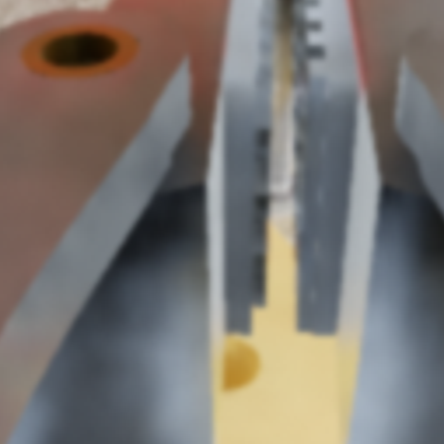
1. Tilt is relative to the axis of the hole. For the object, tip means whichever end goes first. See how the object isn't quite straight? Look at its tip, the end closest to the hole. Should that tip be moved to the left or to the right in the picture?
Left
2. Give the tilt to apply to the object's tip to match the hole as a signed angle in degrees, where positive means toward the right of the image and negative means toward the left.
-6°
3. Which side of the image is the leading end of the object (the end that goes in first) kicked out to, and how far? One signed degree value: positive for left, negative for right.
-6°
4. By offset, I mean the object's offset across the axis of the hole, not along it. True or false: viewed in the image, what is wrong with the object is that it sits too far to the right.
True
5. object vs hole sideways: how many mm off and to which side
5 mm, right
